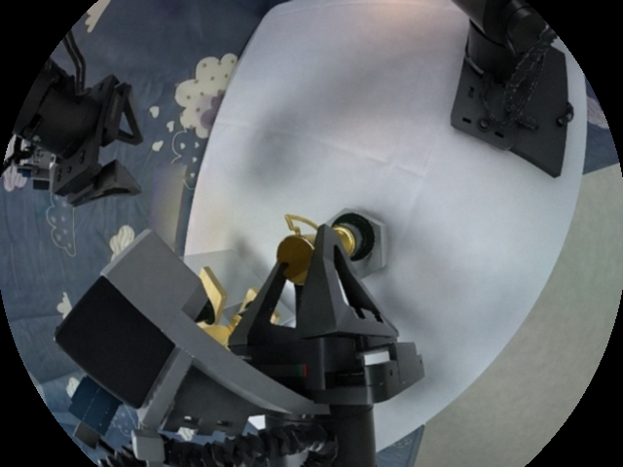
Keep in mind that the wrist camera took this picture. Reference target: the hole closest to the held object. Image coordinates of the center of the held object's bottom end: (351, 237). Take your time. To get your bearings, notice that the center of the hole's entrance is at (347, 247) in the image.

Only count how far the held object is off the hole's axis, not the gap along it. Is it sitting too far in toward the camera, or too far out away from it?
Too far in toward the camera

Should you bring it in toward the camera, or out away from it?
Out away from it

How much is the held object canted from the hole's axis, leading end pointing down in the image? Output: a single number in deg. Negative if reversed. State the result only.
-4

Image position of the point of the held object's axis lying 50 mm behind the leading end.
(329, 246)

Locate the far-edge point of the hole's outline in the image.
(325, 253)

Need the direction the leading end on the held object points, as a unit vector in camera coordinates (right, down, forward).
[0.51, -0.13, 0.85]

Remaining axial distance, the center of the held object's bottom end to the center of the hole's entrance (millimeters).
Hard to tell from this far: roughly 0 to 15 mm. A closer look would settle it.

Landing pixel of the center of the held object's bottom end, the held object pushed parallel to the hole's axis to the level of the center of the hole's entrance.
(354, 236)
